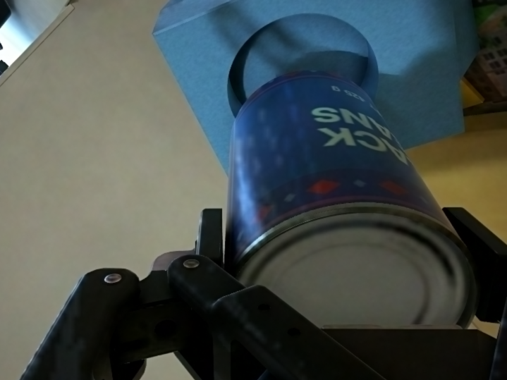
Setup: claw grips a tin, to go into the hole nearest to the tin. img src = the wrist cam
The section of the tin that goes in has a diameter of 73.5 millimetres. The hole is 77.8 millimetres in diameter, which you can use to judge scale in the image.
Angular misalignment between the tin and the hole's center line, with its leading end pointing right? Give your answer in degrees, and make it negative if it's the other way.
-2
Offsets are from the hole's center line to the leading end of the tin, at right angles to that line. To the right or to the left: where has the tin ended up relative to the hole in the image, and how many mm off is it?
To the left, 3.7 mm
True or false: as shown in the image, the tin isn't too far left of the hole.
False
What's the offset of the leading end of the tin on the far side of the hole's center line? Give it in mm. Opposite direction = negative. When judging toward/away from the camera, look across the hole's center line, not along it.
13.1
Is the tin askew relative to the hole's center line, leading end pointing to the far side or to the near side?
far side
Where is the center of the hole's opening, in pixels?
[302, 89]
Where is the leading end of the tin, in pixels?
[304, 143]
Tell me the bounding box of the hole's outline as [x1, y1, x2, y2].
[227, 13, 378, 150]
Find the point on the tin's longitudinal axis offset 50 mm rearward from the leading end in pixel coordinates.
[318, 197]
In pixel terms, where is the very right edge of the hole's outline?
[378, 71]
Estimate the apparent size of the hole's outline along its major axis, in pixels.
154 px
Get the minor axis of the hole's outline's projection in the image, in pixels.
135 px
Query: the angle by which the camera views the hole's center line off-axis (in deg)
28°
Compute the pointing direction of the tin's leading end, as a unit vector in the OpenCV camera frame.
[0.01, -0.55, 0.84]
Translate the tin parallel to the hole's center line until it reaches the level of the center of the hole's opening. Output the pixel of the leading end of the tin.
[299, 112]
